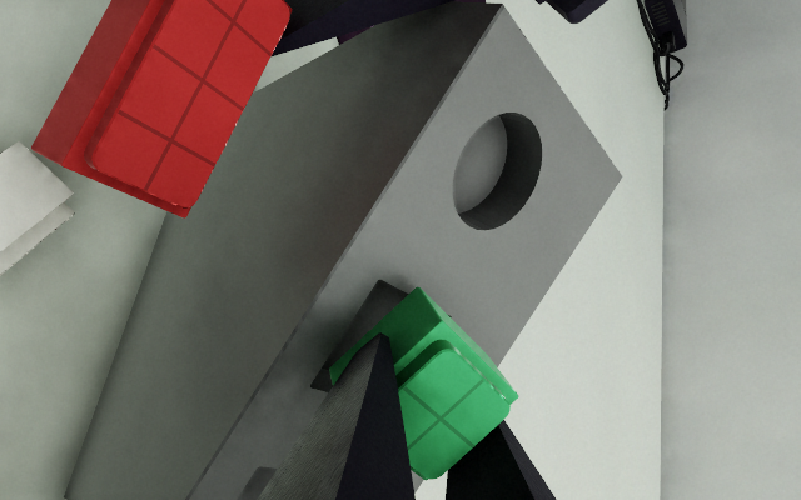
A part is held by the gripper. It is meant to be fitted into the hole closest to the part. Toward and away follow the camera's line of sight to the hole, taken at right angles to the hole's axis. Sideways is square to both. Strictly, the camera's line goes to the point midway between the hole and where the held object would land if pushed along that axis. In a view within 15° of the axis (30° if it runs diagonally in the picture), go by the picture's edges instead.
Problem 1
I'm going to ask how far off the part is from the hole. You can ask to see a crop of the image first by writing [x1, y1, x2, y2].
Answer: [230, 180, 550, 500]
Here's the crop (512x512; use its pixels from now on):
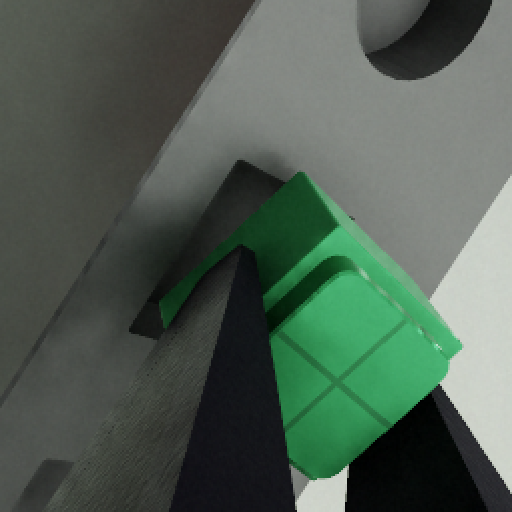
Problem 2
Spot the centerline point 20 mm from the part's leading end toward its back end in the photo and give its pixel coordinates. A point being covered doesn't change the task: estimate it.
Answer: [328, 365]
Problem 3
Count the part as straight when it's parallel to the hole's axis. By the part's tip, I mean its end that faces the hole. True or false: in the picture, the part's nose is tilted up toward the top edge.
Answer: True
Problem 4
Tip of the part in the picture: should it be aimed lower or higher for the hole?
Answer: lower
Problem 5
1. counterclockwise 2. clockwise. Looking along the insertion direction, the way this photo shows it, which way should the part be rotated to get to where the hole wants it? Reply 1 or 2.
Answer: 1
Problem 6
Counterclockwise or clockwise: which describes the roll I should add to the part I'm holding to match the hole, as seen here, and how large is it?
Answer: Counterclockwise, 11.3°.
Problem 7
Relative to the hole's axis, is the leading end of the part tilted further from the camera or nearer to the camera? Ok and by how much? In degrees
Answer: Further, 17.5°
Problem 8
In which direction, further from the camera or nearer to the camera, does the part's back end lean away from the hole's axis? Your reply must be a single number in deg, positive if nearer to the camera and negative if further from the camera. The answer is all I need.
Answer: 17.5
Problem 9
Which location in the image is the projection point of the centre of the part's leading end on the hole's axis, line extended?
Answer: [283, 304]
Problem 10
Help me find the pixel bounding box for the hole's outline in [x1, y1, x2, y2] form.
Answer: [126, 157, 356, 367]
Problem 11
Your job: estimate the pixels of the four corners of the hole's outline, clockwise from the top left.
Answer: [238, 157], [356, 219], [259, 367], [126, 331]
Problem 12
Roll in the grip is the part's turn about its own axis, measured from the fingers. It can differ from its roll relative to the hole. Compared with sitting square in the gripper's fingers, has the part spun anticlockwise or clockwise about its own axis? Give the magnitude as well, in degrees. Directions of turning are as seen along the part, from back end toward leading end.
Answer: Clockwise, 10.4°
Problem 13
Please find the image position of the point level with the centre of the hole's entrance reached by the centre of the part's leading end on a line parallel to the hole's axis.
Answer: [256, 259]
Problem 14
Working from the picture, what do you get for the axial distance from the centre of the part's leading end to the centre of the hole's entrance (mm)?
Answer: 10 mm
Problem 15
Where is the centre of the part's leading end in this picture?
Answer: [291, 292]
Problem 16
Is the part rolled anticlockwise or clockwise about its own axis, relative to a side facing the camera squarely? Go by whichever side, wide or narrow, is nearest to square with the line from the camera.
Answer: Anticlockwise
